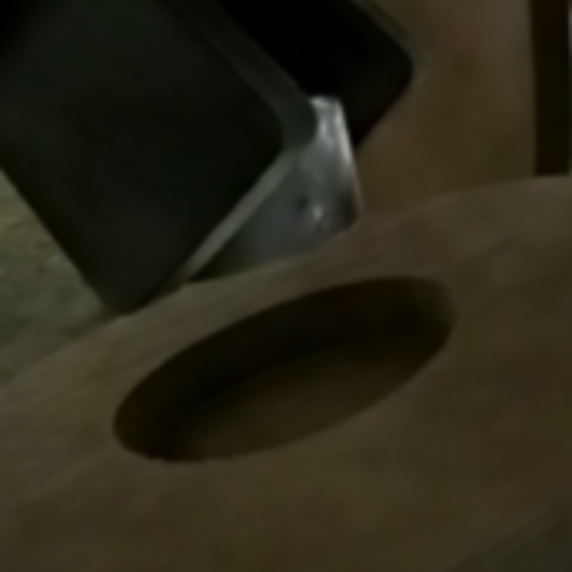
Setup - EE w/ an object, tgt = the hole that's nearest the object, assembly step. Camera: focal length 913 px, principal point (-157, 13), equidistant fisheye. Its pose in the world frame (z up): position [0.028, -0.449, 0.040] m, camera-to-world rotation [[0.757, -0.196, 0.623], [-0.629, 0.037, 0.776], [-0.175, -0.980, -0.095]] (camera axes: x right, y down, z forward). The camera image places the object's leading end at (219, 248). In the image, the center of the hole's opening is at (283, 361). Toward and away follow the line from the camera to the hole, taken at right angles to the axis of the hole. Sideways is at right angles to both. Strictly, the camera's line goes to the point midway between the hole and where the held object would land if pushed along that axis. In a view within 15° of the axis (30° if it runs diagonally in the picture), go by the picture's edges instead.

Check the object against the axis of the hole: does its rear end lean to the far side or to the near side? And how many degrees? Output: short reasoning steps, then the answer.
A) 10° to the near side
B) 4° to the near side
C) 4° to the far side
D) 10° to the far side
If it were straight, the object would be seen about 76° from end-on
It's seen about 80° from end-on
Its rear end leans 80 - 76 = 4° to the far side, so its leading end points to the near side
Answer: C
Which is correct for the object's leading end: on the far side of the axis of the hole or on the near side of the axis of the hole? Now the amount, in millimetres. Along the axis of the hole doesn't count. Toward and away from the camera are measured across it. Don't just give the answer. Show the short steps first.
Leading end at (219, 248), hole at (283, 361)
Gap along the axis ≈ 10.9 mm
Pushed straight in, it lands at (255, 349)
Its miss has a component of 21.2 px to the far side
Scale that way ≈ 3.68 px/mm
Offset = 21.2 / 3.68 = 5.8 mm
Answer: Far side, 5.8 mm
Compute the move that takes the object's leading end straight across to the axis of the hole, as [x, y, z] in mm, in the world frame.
[-3.6, -4.7, 1.6]
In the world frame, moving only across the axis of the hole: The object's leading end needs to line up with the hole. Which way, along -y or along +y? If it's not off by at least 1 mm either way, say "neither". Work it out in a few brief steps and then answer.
Move right ≈ 2.1 mm, along [0.55, -0.79, 0.26]
Move to the far side ≈ -5.7 mm, along [0.83, 0.53, -0.18]
y: 2.1 × -0.79 + -5.7 × 0.53 = -4.7 mm
Answer: -y
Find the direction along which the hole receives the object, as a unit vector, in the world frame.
[0.00, -0.32, -0.95]
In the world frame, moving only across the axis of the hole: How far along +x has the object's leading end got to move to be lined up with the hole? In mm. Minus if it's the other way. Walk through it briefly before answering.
Move right ≈ 2.1 mm, along [0.55, -0.79, 0.26]
Move to the far side ≈ -5.7 mm, along [0.83, 0.53, -0.18]
x: 2.1 × 0.55 + -5.7 × 0.83 = -3.6 mm
Answer: -3.6
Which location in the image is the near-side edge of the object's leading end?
(229, 277)
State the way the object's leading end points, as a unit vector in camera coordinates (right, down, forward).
[0.21, 0.96, -0.17]
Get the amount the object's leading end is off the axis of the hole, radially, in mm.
6.1 mm
